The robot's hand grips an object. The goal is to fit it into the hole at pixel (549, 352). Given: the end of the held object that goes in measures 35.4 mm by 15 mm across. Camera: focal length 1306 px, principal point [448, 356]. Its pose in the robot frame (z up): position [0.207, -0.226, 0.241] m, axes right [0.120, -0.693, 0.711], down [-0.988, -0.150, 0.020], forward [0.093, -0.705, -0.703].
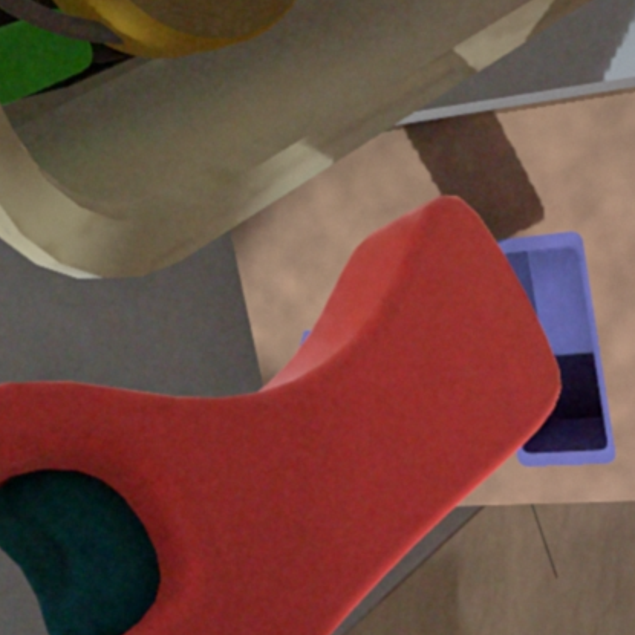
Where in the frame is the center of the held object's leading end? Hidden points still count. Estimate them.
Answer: [483, 303]

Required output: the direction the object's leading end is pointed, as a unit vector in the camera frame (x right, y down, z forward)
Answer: [0.34, -0.28, 0.90]

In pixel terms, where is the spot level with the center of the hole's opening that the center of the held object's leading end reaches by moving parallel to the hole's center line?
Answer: [535, 268]

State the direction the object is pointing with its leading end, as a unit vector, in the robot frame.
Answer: [0.40, -0.83, -0.39]

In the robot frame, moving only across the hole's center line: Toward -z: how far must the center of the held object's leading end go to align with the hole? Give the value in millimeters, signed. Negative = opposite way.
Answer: 0

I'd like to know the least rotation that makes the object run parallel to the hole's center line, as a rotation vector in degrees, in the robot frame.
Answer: [-2, 0, -1]

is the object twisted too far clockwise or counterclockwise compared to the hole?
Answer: counterclockwise

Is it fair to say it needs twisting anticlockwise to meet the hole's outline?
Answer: No

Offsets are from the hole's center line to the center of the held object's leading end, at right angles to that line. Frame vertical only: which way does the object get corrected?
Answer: Toward the bottom

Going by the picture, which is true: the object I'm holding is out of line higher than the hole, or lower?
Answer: higher

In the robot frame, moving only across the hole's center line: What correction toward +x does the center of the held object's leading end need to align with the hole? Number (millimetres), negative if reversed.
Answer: -14

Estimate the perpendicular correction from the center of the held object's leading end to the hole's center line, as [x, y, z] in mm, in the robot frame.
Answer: [-13.7, -6.3, -0.2]

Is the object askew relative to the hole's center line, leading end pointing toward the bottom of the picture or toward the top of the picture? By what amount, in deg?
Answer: 0 degrees

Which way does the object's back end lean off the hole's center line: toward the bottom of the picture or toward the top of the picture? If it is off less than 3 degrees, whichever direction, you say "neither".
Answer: neither

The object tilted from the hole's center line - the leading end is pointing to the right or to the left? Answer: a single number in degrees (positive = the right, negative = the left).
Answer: -2

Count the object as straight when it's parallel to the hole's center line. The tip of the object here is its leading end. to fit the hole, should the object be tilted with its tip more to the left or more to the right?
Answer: right
